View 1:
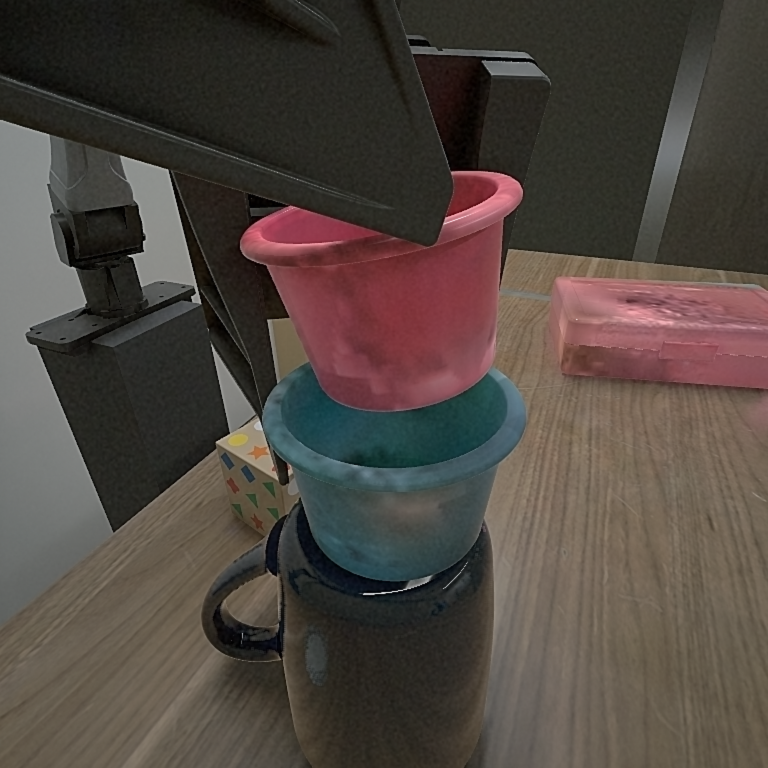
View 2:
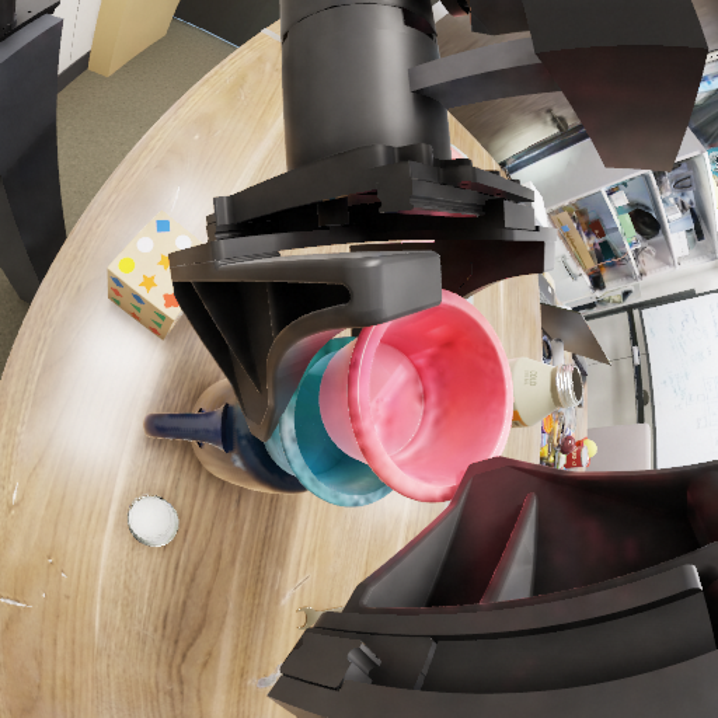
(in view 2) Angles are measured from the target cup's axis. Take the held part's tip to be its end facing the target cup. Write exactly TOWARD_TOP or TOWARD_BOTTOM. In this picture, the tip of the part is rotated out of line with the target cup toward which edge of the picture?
TOWARD_TOP

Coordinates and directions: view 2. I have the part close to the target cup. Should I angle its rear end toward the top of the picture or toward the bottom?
Top

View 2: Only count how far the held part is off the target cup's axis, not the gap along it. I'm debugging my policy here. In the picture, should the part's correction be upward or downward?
Downward

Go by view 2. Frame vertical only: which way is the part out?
Toward the top

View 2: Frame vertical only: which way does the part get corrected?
Toward the bottom

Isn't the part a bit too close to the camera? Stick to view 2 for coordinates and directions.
No

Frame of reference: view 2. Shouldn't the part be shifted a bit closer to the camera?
Yes

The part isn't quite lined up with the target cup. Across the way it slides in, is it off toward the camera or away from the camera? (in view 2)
away

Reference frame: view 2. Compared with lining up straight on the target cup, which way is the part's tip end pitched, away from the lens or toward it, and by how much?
Away from the lens, 9.5°
